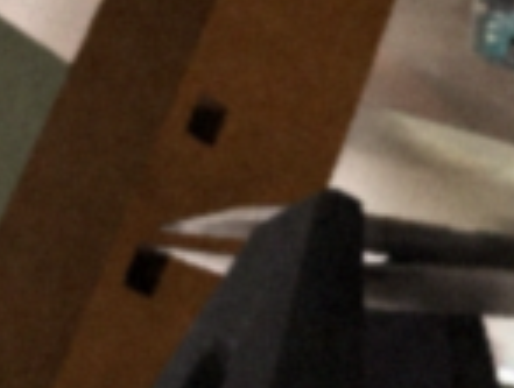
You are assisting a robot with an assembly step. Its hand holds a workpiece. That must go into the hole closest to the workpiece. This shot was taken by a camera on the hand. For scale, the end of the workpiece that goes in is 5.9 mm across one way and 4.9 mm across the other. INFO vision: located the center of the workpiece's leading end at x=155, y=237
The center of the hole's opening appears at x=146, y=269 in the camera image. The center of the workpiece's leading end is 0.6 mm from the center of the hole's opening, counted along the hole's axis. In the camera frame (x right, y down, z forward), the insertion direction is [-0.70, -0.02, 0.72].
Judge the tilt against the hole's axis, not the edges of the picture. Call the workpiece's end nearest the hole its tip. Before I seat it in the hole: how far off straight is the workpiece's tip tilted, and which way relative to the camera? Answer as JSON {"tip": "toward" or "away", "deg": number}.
{"tip": "away", "deg": 22}

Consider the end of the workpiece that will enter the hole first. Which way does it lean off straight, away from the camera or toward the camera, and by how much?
Away from the camera, 22°
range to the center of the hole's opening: 16.0 cm
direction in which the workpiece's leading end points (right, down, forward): [-0.38, 0.07, 0.92]
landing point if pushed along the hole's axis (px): x=153, y=236
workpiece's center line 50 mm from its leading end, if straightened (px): x=434, y=278
